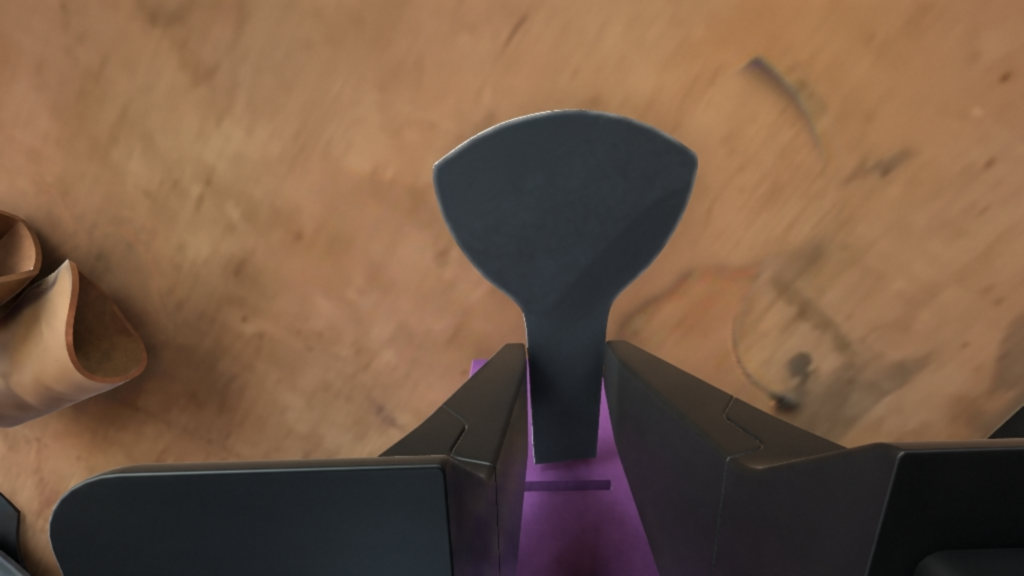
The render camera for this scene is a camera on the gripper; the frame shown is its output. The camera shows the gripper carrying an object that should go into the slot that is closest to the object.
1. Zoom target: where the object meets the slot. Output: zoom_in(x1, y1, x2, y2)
zoom_in(280, 80, 730, 530)
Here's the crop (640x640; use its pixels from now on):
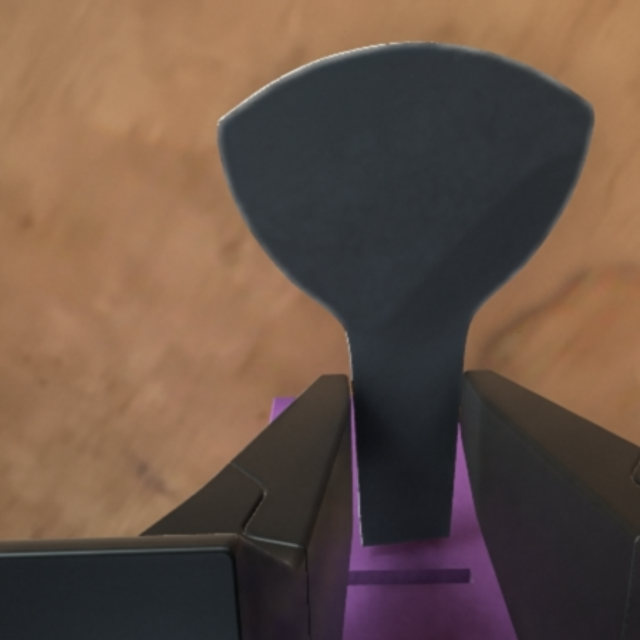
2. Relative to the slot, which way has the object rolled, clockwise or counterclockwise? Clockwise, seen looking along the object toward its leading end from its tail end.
Counterclockwise
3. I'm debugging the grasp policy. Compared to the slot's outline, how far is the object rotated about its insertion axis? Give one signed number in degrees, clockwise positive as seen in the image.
-8.0°
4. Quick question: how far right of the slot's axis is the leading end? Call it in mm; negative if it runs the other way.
0
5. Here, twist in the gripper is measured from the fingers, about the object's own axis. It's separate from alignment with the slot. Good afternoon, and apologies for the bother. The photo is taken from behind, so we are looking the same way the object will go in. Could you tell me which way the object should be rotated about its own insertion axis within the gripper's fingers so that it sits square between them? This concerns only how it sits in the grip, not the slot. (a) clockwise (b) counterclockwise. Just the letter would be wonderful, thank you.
a
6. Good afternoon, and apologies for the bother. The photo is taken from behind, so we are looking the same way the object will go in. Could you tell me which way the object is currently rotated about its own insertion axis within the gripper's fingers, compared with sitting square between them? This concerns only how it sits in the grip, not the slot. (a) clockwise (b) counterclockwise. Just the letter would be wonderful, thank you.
b
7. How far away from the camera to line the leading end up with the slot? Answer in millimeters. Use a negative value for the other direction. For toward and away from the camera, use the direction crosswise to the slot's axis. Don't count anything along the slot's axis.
-6
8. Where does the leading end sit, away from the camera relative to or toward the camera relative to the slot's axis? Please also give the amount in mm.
Away, 6 mm
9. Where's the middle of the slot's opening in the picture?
[403, 577]
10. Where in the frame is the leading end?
[405, 539]
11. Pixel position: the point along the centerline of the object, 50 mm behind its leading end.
[408, 226]
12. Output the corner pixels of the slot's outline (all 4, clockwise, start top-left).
[334, 571], [470, 568], [473, 583], [334, 585]
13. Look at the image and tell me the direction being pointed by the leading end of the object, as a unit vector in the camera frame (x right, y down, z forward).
[0.03, 0.94, 0.34]
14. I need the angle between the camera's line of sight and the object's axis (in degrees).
52.2°
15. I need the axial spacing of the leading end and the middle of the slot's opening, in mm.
2 mm
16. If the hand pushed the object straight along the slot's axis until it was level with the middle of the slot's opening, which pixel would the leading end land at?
[405, 549]
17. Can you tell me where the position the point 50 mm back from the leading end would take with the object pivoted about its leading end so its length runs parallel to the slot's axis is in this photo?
[406, 225]
